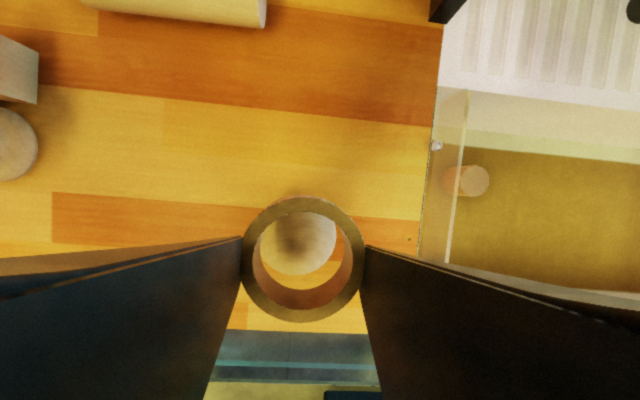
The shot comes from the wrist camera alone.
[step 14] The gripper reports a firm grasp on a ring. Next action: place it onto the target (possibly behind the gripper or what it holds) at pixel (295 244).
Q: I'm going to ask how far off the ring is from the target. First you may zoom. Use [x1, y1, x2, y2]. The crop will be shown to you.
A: [200, 140, 390, 330]
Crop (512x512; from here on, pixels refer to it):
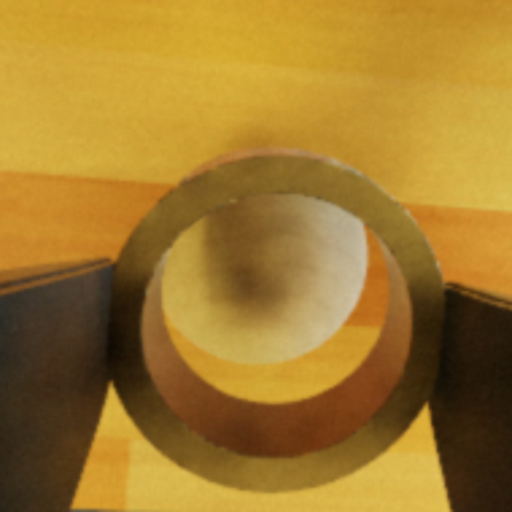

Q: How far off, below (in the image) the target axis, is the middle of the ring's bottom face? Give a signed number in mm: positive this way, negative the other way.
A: -1.8

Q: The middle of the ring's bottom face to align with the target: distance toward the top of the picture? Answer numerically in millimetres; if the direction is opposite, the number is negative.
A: -1.8

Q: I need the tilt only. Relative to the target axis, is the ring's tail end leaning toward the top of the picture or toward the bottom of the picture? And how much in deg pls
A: 0 deg
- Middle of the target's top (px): (257,280)
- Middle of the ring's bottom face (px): (276,292)
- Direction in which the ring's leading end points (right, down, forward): [-0.08, -0.08, 0.99]
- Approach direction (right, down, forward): [-0.07, -0.08, 0.99]

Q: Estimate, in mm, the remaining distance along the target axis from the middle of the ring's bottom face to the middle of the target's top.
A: Can't tell exactly when looking along the axis: probably 4 to 16 mm. A look from the side would settle it.
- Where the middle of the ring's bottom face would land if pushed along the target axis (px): (276,268)
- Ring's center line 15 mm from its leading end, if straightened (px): (277,327)
